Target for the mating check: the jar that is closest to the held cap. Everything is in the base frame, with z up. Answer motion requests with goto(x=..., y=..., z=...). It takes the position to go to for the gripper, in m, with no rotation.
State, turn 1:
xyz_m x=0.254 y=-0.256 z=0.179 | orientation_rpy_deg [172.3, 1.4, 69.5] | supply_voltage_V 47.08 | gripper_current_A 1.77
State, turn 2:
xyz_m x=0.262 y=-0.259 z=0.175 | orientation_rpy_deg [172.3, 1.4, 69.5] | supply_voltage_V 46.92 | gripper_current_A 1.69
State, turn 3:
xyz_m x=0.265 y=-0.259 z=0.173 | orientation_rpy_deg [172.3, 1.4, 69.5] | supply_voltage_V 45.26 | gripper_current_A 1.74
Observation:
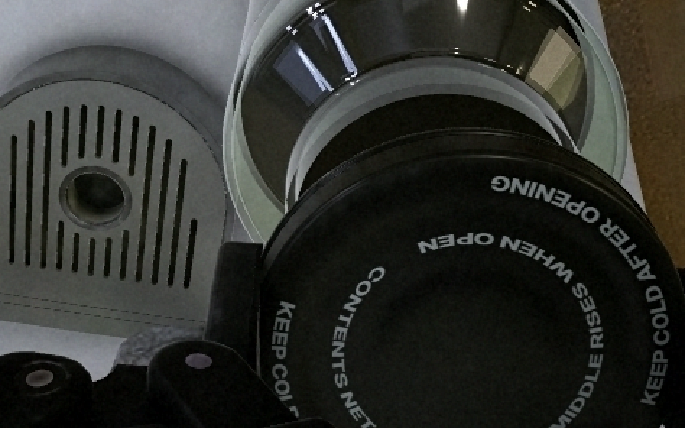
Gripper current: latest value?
1.74 A
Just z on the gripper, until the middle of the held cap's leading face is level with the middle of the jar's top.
goto(x=0.265, y=-0.259, z=0.135)
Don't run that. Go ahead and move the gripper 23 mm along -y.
goto(x=0.265, y=-0.282, z=0.173)
